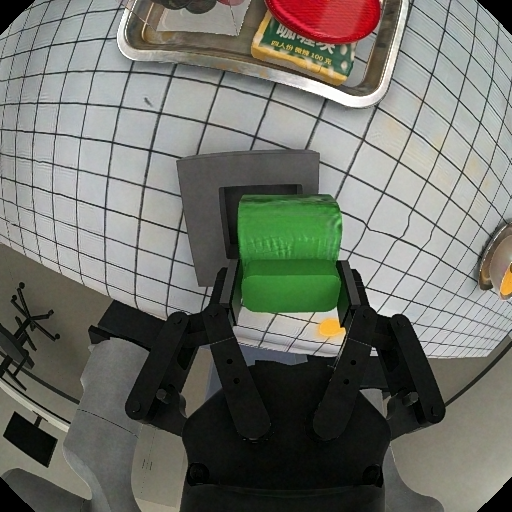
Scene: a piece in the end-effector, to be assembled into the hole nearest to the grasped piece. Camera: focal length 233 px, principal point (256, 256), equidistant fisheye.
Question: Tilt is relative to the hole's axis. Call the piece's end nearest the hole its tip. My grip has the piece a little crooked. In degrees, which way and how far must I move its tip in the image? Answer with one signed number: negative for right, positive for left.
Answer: 4°

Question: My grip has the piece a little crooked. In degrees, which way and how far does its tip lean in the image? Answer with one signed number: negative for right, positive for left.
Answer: -4°

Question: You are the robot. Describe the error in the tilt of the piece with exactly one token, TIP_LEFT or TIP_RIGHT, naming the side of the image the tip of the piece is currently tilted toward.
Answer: TIP_RIGHT

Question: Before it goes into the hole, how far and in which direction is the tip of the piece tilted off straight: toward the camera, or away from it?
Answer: 2° away from the camera

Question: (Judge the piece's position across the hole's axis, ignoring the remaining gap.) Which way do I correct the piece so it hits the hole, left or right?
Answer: left

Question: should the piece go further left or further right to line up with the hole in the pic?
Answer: further left
